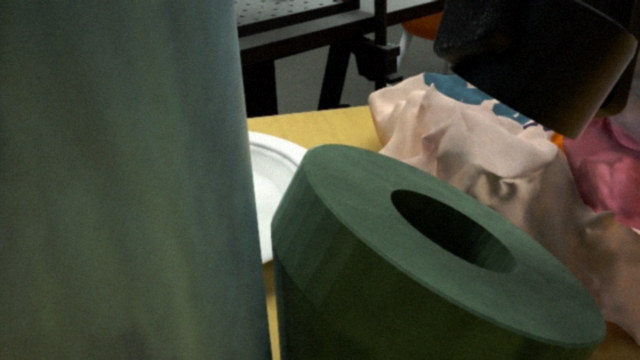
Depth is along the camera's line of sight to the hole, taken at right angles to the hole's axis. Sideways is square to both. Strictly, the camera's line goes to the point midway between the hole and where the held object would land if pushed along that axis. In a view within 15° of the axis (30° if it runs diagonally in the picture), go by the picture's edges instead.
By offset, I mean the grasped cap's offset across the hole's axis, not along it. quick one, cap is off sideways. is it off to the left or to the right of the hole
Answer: to the left

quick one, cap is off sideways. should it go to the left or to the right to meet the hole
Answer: to the right

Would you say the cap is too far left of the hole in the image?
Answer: Yes

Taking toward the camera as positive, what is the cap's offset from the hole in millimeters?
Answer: -5.1 mm

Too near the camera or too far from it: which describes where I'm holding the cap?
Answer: Too far from it.
